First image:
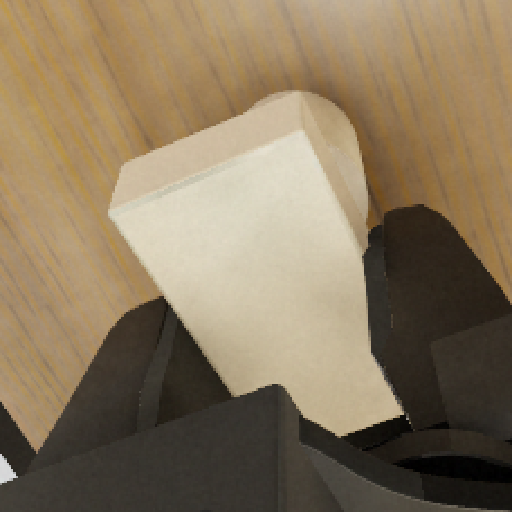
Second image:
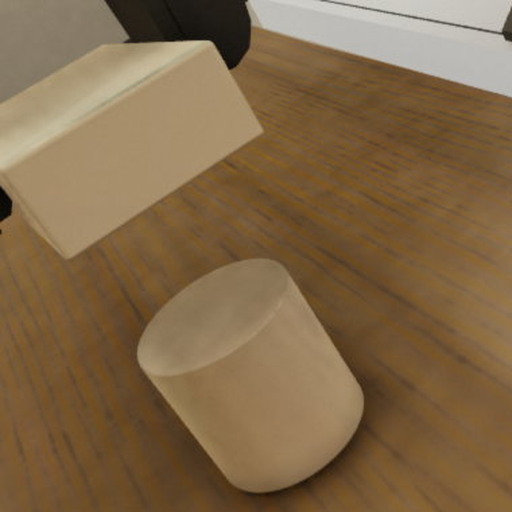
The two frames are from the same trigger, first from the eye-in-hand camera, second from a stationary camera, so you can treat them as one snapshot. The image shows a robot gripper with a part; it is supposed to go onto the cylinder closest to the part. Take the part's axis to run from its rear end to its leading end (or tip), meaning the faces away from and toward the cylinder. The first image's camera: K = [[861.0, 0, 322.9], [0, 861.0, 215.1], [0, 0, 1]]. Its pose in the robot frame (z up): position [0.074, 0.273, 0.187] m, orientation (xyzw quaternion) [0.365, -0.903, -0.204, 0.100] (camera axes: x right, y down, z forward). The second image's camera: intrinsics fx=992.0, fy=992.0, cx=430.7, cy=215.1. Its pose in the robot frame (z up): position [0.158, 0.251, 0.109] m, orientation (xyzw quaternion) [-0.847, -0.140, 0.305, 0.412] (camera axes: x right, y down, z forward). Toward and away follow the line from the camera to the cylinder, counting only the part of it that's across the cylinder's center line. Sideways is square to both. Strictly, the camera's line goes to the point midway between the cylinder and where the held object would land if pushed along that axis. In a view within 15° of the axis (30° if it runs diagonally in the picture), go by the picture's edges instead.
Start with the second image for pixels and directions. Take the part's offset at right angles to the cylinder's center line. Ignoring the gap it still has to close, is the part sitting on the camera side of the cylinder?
Yes
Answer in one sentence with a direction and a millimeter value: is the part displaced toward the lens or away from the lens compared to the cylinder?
It is displaced 1.8 mm toward the lens.
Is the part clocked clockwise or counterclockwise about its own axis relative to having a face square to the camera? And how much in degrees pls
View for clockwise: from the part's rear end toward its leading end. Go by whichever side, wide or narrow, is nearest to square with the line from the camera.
Counterclockwise, 7°
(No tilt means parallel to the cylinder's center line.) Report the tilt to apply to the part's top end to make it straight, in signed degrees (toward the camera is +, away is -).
+5°
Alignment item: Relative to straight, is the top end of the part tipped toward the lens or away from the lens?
The top end is tipped 5° away from the lens.
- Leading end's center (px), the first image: (292,275)
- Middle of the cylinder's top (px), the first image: (297,206)
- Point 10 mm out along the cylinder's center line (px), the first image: (297,228)
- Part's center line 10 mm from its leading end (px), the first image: (294,312)
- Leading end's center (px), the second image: (117,171)
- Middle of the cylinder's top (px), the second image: (211,312)
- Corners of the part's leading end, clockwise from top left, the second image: (3,200), (149,109), (266,132), (68,263)
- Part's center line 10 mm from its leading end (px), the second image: (80,116)
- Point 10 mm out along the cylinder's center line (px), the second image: (181,268)
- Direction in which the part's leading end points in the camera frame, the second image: [0.43, 0.81, 0.39]
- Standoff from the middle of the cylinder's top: 30.4 mm
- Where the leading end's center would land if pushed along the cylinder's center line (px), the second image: (215,315)
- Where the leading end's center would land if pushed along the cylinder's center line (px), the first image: (293,199)
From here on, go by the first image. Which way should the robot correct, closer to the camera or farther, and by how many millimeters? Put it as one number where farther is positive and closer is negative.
+1.6 mm
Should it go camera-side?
No.
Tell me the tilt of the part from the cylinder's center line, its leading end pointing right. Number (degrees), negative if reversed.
-1
